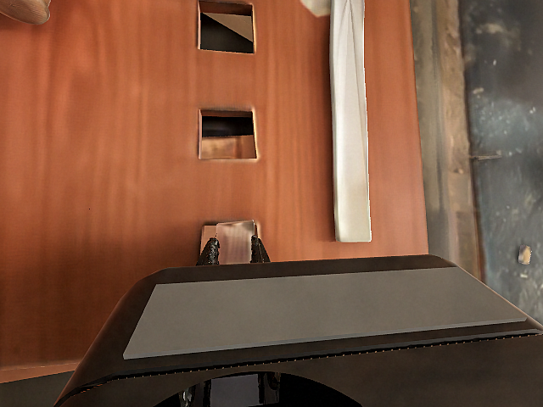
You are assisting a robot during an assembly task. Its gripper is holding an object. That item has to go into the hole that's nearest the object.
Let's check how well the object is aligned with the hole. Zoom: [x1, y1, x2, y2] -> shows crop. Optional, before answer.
[150, 170, 280, 300]
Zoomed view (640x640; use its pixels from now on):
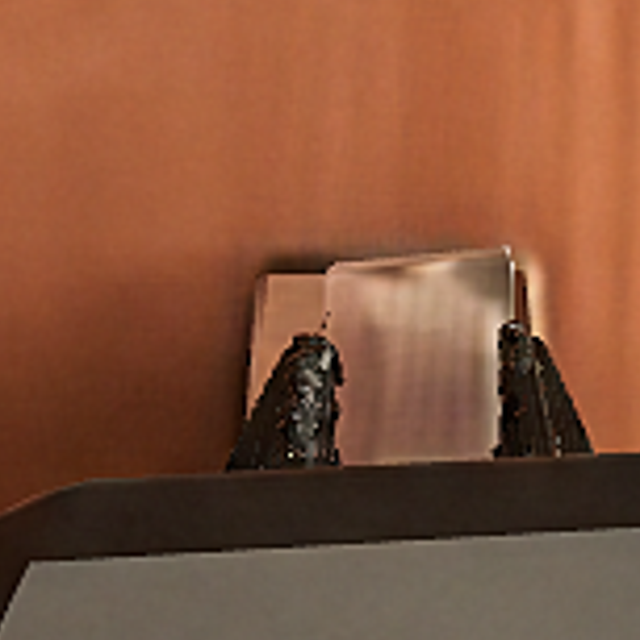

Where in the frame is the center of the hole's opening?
[390, 395]

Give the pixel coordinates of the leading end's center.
[418, 386]

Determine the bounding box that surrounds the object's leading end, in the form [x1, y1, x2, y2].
[317, 245, 514, 526]

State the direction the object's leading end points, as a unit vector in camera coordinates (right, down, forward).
[-0.13, -0.11, 0.99]

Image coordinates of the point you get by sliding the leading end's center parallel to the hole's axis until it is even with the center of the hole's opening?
[418, 382]

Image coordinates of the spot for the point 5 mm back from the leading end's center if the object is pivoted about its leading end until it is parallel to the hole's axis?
[417, 391]

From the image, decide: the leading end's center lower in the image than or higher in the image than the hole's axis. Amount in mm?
Higher, 1.5 mm

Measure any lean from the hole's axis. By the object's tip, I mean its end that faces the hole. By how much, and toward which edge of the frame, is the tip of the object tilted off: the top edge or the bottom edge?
10° toward the top edge

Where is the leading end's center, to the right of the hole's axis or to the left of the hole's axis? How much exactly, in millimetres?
Right, 3.3 mm

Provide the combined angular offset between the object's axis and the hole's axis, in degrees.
10°
